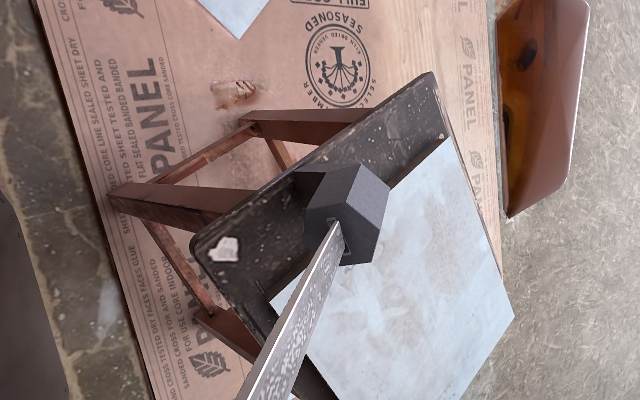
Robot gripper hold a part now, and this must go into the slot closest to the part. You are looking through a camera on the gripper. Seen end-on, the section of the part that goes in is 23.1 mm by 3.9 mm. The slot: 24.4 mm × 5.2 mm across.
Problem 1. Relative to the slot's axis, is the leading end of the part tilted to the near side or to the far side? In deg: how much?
4 deg to the near side
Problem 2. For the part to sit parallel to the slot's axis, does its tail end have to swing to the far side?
No
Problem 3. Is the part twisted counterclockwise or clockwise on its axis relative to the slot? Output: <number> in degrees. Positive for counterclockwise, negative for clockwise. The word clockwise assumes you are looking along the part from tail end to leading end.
-11
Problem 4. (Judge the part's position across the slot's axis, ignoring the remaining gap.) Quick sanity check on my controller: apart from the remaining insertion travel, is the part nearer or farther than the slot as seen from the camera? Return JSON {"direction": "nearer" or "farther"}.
{"direction": "nearer"}
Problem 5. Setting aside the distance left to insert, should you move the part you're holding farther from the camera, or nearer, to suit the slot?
Farther
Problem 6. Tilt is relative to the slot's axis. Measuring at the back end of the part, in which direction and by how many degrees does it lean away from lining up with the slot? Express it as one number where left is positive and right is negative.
+3°
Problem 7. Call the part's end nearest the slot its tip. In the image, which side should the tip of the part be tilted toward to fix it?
Left
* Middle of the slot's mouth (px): [338, 237]
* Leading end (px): [339, 234]
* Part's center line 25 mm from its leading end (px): [325, 264]
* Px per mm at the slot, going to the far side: 1.3
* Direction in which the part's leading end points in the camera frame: [0.33, -0.56, 0.76]
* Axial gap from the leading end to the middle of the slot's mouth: 5 mm
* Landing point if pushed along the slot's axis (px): [341, 229]
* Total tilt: 5 deg
